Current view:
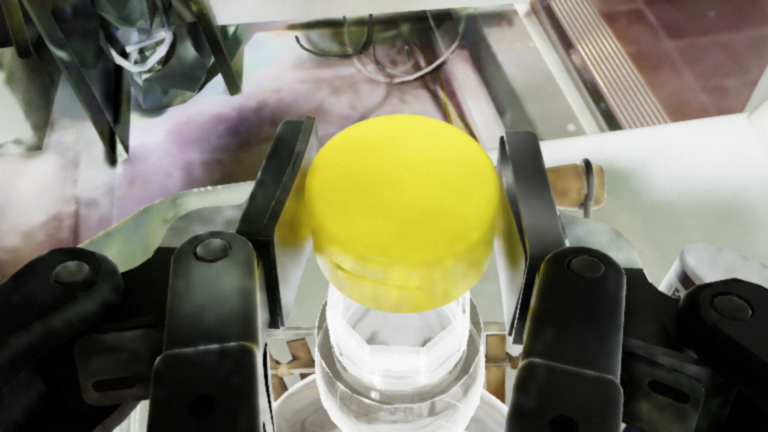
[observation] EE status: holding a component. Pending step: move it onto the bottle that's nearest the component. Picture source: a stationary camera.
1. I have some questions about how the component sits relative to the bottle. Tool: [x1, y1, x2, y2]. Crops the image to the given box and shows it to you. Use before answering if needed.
[260, 70, 600, 410]
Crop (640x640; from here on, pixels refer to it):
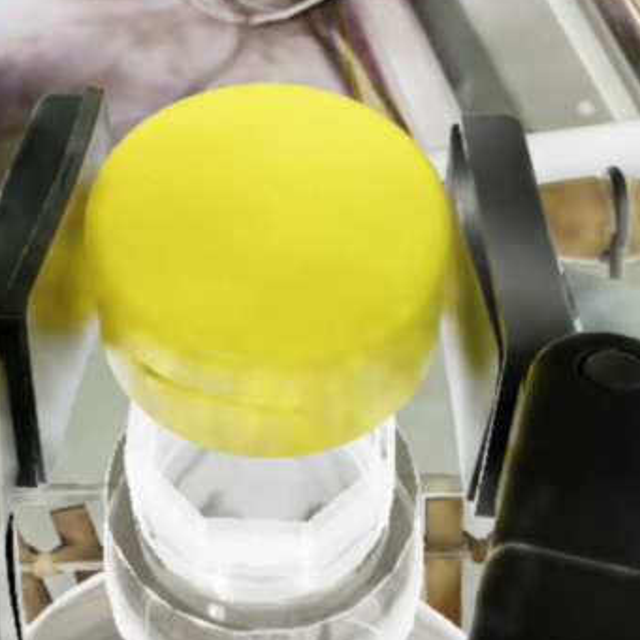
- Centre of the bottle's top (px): [261, 411]
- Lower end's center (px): [269, 311]
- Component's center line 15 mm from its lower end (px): [267, 217]
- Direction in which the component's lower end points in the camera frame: [0.03, 0.60, 0.80]
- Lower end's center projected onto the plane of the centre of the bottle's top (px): [268, 350]
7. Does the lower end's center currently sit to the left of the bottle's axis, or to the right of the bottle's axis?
Right
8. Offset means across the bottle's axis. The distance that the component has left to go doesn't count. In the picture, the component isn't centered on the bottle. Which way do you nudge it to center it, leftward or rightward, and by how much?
Leftward, 0.7 mm
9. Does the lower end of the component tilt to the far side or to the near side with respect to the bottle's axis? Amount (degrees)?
Far side, 1°
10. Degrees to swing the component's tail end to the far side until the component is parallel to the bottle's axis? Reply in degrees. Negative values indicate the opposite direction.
1
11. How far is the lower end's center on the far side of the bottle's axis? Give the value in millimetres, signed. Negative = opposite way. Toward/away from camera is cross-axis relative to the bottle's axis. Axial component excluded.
7.6
